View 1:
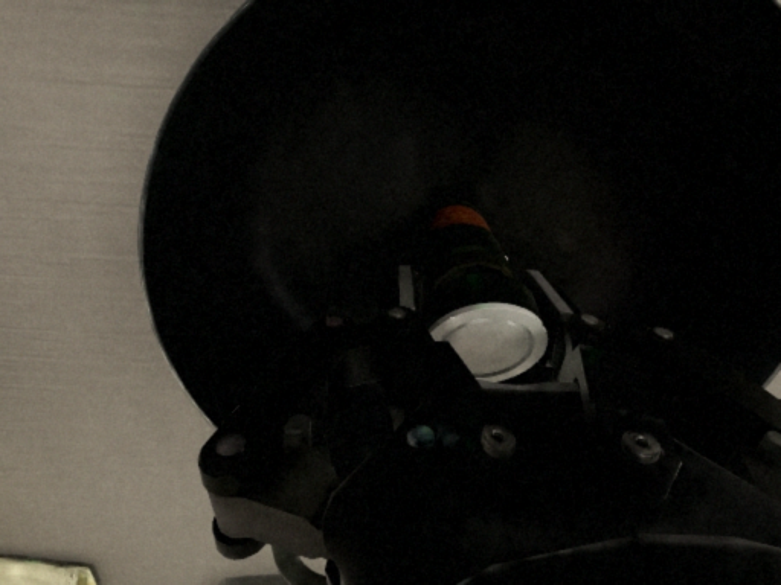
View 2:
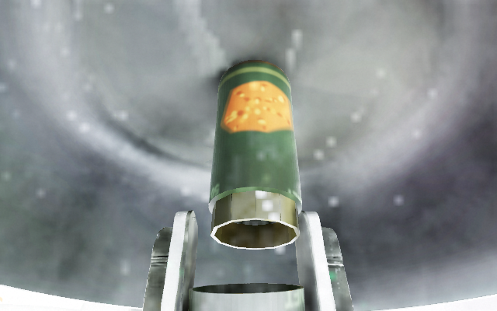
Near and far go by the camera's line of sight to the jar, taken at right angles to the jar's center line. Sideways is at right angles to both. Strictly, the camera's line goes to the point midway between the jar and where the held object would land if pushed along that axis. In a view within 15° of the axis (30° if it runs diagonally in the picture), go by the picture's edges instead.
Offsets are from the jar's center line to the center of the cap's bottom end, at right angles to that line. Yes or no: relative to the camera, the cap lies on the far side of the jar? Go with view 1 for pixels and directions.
No
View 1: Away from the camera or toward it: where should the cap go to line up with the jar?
Away from it
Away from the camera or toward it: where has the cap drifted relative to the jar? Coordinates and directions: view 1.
Toward it
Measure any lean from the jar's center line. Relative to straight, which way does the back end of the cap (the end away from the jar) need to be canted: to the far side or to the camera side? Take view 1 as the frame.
Camera side
